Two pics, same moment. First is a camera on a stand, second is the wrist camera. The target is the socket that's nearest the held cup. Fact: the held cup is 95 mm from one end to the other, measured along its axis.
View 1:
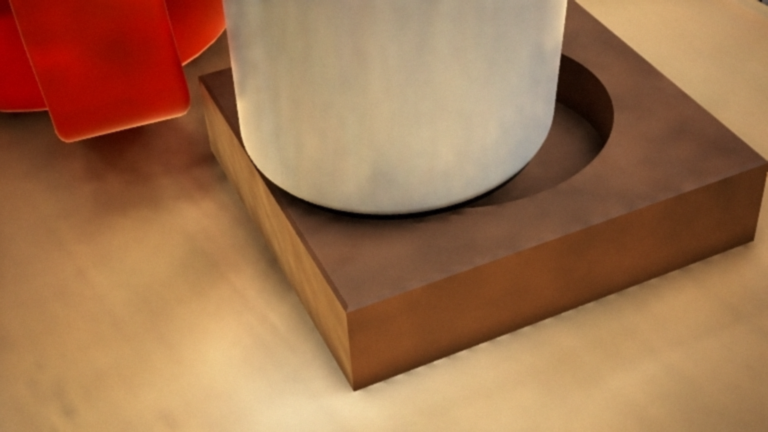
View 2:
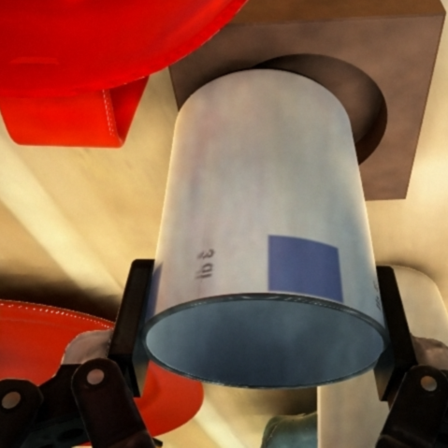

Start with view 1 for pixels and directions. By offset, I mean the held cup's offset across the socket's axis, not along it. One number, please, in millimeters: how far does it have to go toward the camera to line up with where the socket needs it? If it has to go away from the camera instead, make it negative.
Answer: -5.8 mm

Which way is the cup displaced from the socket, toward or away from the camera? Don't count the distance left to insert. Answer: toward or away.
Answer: toward

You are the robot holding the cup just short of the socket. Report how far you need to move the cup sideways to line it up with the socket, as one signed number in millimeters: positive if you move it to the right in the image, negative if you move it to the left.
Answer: +14.0 mm

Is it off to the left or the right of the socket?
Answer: left

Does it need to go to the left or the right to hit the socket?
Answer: right

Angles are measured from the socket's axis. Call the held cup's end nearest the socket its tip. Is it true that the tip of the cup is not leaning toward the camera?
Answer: Yes

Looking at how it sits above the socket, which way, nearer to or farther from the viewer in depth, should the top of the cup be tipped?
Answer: Away from the viewer

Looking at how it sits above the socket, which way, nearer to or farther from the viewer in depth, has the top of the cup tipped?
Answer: Toward the viewer
